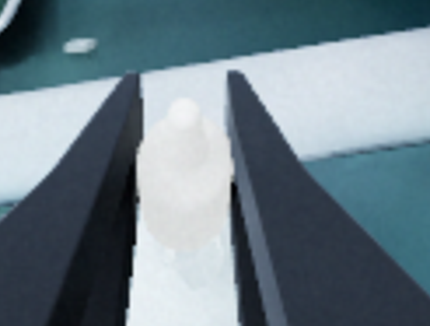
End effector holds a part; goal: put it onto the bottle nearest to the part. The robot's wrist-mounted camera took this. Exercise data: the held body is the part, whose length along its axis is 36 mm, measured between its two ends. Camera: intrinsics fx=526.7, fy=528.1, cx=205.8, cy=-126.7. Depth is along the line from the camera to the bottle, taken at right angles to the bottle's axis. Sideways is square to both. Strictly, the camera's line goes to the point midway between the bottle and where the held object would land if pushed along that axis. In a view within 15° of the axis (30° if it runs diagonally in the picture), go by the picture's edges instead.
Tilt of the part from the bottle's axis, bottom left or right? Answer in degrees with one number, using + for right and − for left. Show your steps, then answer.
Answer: Bottom at (185, 198)
30 mm back along its center line: (179, 126)
If it were straight, that would be at (150, 130)
The difference has a component of 27.1 px right
At about 6.86 px/mm, that's 27.1 / 6.86 = 4.0 mm
Its back end leans asin(4.0 / 30) = 8° that way, so its bottom points left
=> -8

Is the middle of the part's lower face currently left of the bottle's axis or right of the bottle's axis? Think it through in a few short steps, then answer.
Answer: Bottom at (185, 198), bottle at (182, 233)
Gap along the axis ≈ 17.8 mm
Pushed straight on, it lands at (200, 227)
Its miss has a component of 18.9 px right
Scale that way ≈ 5.09 px/mm
Offset = 18.9 / 5.09 = 3.7 mm
=> Right

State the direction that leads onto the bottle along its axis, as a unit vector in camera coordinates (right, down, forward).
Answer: [0.15, 0.75, 0.65]
